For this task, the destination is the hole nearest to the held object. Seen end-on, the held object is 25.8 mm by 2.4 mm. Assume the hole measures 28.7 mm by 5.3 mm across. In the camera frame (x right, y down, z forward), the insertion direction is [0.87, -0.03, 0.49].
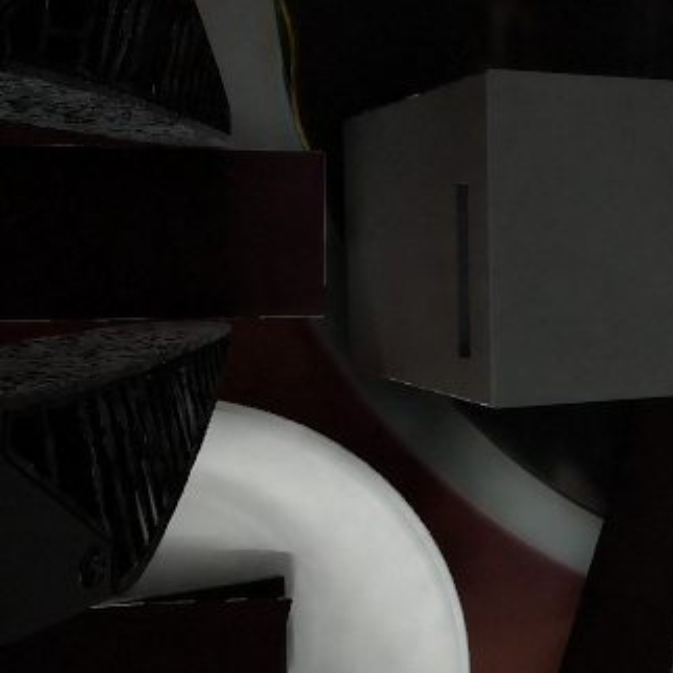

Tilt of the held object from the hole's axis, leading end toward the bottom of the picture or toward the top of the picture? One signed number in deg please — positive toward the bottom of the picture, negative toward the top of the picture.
1

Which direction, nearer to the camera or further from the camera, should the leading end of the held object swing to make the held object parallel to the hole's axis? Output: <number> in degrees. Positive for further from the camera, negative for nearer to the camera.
8

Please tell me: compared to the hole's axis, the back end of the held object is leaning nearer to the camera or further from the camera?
Further

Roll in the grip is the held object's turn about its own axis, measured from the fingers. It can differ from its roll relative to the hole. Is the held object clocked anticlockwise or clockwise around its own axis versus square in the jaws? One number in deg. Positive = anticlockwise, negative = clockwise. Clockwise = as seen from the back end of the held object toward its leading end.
-2

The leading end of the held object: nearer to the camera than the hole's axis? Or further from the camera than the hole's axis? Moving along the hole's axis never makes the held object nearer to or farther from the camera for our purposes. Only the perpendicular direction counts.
Further

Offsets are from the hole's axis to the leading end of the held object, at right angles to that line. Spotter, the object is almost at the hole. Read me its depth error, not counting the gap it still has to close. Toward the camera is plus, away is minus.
-2.9 mm

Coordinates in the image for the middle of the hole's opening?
(463, 270)

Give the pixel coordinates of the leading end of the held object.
(325, 234)

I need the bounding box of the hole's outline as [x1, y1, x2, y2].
[455, 181, 470, 360]

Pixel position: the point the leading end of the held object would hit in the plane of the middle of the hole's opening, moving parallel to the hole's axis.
(456, 234)
